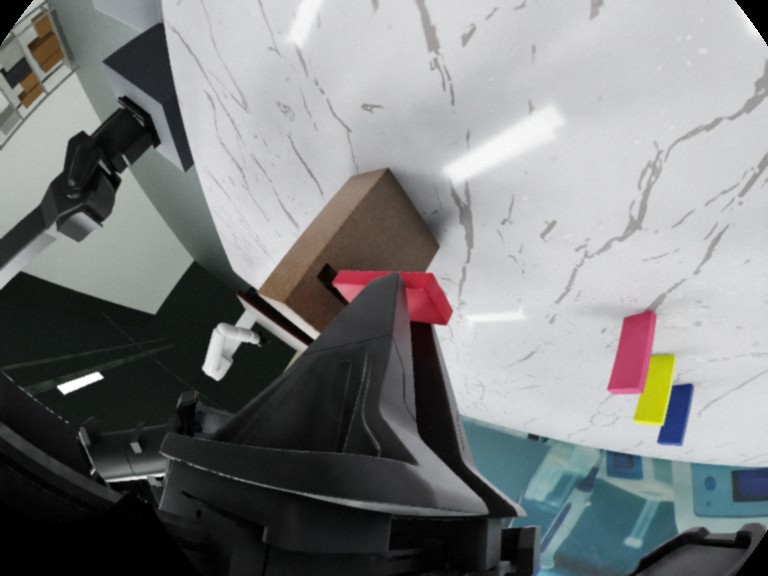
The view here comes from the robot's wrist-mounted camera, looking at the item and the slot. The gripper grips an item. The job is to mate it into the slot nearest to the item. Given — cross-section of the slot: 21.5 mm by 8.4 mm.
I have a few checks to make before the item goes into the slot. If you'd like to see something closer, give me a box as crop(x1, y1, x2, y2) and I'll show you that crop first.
crop(280, 180, 510, 410)
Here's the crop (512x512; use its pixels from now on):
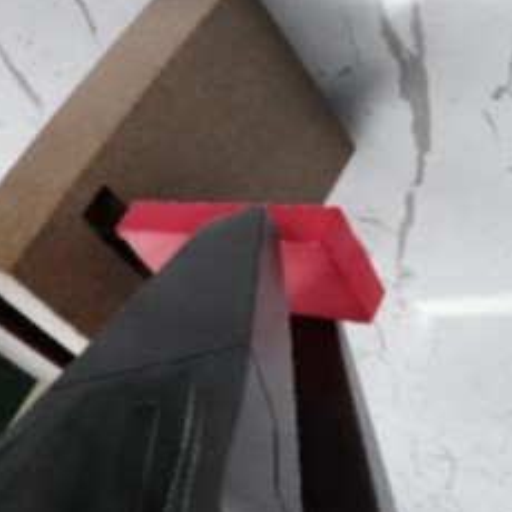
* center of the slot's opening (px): [126, 234]
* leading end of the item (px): [153, 249]
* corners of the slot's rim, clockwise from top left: [104, 183], [169, 249], [147, 282], [79, 217]
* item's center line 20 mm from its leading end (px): [234, 257]
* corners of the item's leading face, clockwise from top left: [133, 199], [189, 269], [172, 296], [113, 227]
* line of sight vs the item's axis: 42 deg
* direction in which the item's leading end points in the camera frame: [-0.75, -0.05, 0.66]
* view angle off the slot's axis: 35 deg
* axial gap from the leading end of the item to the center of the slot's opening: 1.1 cm
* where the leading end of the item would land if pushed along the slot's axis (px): [118, 242]
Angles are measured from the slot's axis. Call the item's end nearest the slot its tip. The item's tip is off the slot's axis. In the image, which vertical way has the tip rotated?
Down
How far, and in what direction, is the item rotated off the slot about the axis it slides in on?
4 degrees clockwise
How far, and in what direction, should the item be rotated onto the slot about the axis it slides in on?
4 degrees counterclockwise
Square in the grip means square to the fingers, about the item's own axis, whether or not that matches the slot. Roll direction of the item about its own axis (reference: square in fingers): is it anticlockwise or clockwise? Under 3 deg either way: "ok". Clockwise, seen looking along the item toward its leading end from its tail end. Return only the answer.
ok
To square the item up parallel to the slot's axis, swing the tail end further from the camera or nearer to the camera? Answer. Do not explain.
nearer
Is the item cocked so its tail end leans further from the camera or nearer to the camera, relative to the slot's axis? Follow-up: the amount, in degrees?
4 deg further
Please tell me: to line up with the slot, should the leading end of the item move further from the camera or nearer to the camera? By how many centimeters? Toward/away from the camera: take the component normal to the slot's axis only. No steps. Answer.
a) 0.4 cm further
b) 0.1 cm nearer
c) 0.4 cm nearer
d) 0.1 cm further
d
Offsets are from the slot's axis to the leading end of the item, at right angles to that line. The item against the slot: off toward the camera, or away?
toward the camera
